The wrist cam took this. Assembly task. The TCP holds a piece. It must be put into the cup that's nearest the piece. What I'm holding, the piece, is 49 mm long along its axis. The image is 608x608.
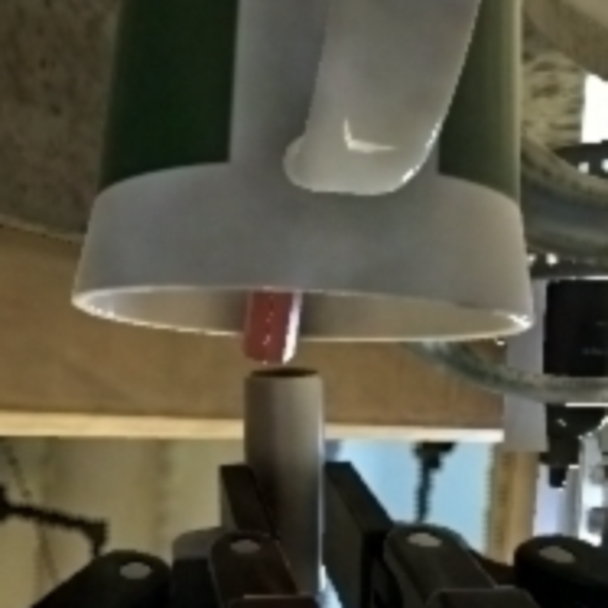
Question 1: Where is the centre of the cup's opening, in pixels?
(287, 319)
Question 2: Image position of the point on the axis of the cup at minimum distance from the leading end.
(284, 372)
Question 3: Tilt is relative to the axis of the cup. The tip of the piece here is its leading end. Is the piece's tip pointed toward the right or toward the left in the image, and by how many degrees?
Toward the left, 4.4°
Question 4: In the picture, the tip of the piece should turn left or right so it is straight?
right
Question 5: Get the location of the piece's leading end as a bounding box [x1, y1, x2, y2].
[243, 367, 324, 378]
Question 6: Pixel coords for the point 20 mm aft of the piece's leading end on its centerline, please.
(284, 464)
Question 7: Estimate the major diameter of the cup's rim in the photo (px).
431
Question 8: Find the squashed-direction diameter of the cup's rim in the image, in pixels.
47
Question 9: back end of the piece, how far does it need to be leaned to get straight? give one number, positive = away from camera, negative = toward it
-9.7°
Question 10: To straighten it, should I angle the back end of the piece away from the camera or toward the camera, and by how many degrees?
Toward the camera, 9.7 degrees
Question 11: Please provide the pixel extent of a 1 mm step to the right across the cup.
4.8
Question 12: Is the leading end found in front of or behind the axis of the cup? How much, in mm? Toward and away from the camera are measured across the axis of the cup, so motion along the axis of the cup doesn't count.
Unclear from this view: probably between 23 mm in front and 4 mm behind. I'd look again from closer, or from another side.
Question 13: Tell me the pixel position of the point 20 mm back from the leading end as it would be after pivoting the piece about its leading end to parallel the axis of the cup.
(276, 466)
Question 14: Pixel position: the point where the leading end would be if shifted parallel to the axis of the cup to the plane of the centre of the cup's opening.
(287, 318)
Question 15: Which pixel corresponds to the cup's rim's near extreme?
(290, 289)
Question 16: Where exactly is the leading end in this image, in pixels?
(283, 372)
